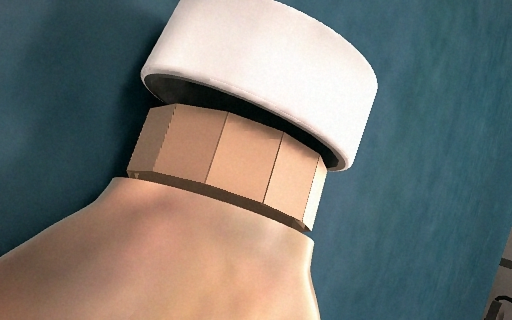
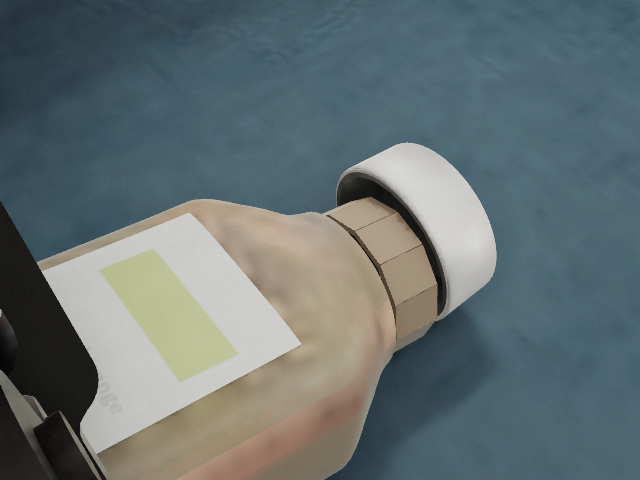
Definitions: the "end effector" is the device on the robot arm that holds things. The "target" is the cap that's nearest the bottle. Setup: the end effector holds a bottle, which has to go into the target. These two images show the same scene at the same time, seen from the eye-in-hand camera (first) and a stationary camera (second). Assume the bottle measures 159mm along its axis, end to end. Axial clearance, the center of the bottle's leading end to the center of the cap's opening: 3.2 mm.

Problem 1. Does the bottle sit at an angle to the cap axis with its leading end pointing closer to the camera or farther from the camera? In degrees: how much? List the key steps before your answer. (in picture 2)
If it were straight, the bottle would be seen about 65° from end-on
It's seen about 59° from end-on
Its rear end leans 65 - 59 = 6° closer to the camera, so its leading end points farther from the camera
Final answer: 6° farther
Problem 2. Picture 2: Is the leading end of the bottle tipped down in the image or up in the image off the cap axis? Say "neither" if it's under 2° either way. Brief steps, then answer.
Leading end at (386, 268)
50 mm back along its center line: (198, 361)
If it were straight, that would be at (204, 385)
The difference has a component of 23.4 px up in the image
At about 4.83 px/mm, that's 23.4 / 4.83 = 4.8 mm
Its rear end leans asin(4.8 / 50) = 6° that way, so its leading end points down in the image
Final answer: down
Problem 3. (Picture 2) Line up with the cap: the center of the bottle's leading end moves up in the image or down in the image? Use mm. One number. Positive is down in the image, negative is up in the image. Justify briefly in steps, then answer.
Leading end at (386, 268), cap at (388, 247)
Gap along the axis ≈ 3.2 mm
Pushed straight in, it lands at (396, 261)
Its miss has a component of 16.1 px down in the image
Scale that way ≈ 4.24 px/mm
Offset = 16.1 / 4.24 = 3.8 mm
Final answer: -3.8
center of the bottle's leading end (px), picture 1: (236, 146)
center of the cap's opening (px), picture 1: (244, 127)
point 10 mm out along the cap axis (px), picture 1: (222, 176)
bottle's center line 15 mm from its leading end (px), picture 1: (213, 220)
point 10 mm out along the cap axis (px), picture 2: (355, 268)
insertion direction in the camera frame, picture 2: [0.80, -0.48, 0.37]
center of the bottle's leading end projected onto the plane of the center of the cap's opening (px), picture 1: (243, 131)
